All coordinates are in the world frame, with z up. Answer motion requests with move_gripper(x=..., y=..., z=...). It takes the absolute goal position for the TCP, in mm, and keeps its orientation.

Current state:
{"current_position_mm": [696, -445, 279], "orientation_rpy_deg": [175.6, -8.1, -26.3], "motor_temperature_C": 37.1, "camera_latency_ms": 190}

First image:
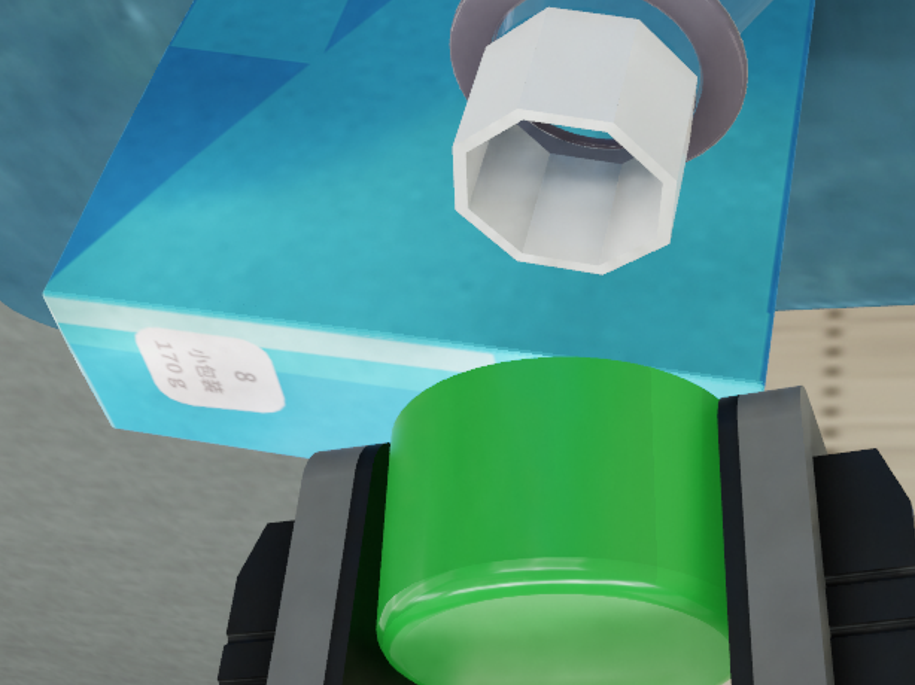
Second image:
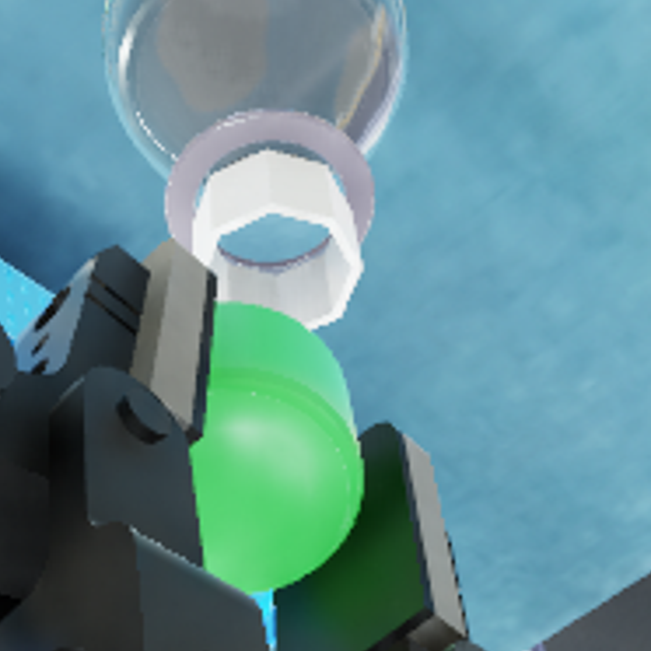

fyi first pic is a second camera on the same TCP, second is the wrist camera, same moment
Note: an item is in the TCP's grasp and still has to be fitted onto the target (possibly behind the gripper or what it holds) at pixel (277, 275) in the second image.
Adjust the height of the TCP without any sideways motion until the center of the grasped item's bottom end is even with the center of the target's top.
move_gripper(x=696, y=-445, z=244)
